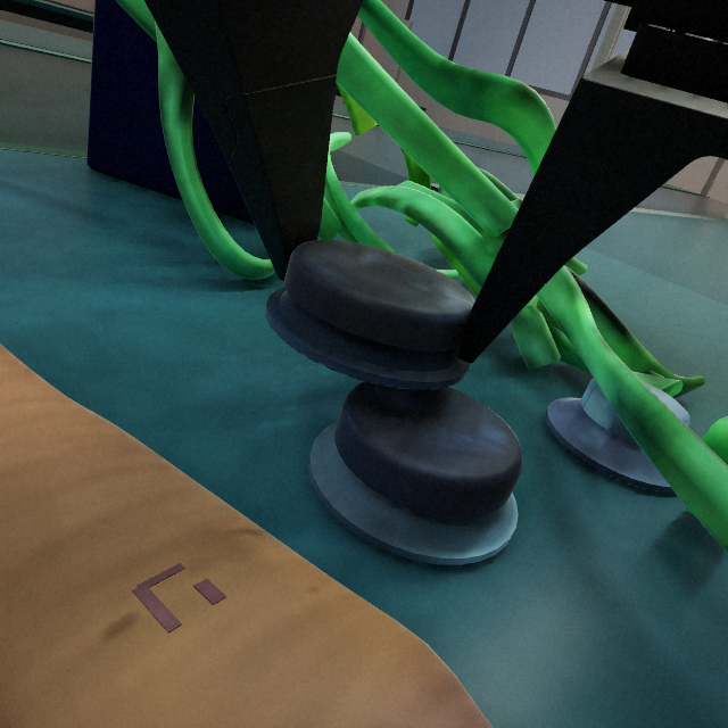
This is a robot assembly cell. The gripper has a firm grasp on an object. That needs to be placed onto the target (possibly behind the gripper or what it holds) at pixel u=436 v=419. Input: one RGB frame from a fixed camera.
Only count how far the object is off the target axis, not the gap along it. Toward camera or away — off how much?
15 mm away from the camera.
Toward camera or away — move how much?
15 mm toward the camera.
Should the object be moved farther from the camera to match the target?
No
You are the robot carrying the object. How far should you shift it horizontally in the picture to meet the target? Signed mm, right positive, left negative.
+24 mm
